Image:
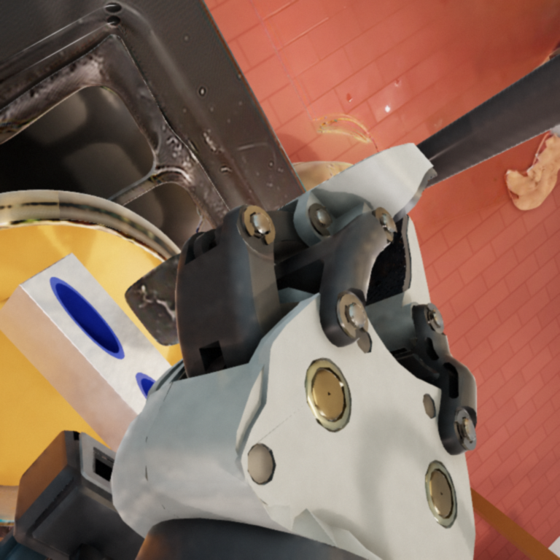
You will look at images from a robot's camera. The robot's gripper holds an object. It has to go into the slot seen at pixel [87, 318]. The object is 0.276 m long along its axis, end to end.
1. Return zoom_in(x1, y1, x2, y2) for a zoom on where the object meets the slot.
zoom_in(10, 200, 260, 450)
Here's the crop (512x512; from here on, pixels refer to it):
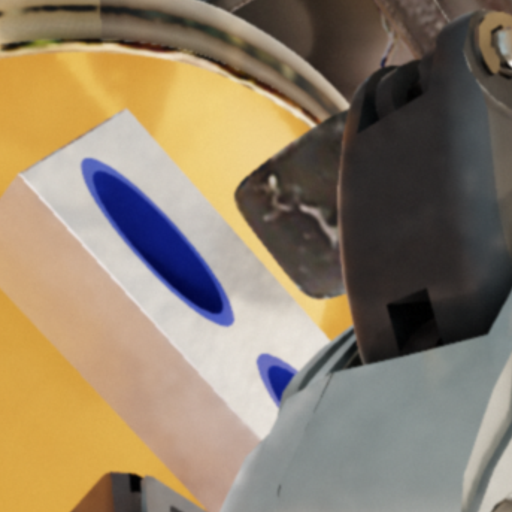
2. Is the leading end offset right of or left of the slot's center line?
right
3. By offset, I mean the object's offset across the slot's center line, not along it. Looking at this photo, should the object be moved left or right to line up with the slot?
It should be moved left.
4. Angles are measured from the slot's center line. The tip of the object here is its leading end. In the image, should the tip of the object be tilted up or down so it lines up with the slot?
up
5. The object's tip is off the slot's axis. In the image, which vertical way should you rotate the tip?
Up
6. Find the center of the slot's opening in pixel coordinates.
[159, 243]
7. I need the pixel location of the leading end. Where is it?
[268, 251]
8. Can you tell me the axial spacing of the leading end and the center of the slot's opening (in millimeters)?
4.7 mm
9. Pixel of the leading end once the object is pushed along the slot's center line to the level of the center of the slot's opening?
[260, 257]
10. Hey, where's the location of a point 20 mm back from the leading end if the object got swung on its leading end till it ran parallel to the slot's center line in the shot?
[305, 224]
